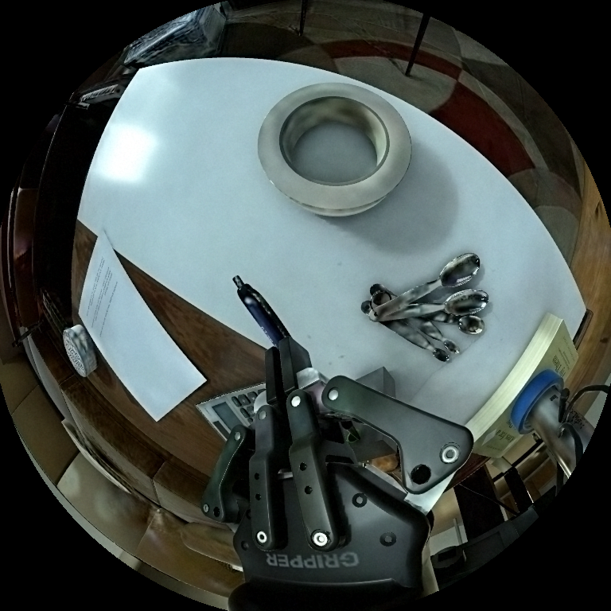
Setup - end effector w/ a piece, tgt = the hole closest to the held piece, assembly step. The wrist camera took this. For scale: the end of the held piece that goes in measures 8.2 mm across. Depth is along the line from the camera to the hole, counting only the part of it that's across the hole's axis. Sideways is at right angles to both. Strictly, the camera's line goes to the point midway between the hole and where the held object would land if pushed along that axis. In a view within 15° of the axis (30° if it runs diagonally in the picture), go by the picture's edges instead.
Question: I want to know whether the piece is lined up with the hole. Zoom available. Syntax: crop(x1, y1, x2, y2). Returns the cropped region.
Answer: crop(320, 380, 420, 480)
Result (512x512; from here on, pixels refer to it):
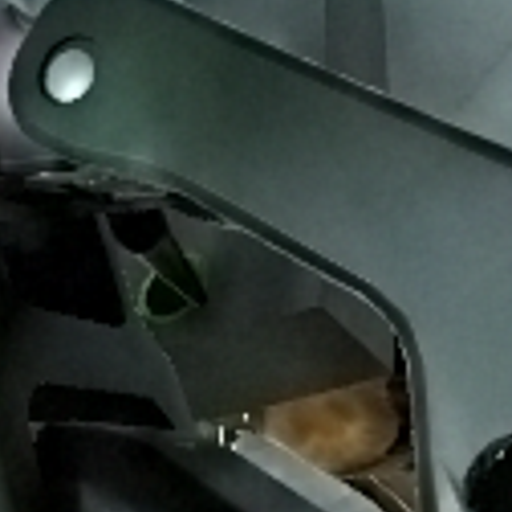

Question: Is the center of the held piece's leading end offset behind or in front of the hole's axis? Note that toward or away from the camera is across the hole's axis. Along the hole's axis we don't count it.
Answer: in front

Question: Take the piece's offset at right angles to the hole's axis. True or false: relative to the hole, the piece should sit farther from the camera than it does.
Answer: True

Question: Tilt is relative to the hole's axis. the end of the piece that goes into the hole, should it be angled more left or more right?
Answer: right

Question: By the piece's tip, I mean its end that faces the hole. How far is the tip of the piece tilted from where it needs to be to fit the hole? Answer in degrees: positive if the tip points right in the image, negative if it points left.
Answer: -6°

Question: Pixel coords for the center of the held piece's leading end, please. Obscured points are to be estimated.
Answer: [204, 303]

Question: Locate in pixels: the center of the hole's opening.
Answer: [173, 287]

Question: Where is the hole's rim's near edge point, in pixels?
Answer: [190, 302]

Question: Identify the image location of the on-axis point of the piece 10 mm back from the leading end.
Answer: [170, 264]

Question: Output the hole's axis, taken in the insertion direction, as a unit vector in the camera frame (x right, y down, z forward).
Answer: [0.64, 0.75, 0.13]

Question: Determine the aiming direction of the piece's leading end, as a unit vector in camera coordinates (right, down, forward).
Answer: [0.58, 0.81, 0.05]

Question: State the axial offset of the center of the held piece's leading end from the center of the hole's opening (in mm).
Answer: 0.1

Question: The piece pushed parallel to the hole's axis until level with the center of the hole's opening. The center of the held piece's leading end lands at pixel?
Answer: [204, 303]
